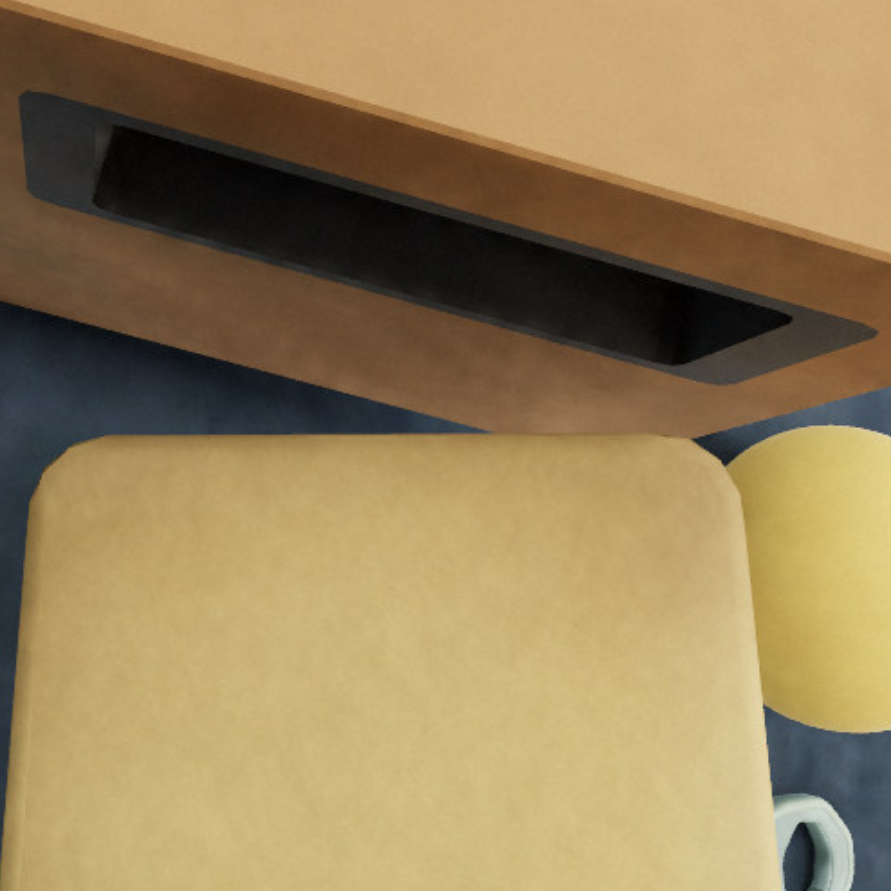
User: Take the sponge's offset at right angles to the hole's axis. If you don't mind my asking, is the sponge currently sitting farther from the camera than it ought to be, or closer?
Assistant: farther
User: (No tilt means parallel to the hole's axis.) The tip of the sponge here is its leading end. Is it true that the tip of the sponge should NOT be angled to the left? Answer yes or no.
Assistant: yes
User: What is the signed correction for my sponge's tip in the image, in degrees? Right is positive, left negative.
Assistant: 12.9°
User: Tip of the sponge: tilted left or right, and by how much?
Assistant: Left by 12.9°
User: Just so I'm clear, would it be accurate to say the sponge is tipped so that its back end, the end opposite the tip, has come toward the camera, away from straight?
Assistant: Yes
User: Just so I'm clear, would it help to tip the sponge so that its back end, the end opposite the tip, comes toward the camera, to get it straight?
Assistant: No
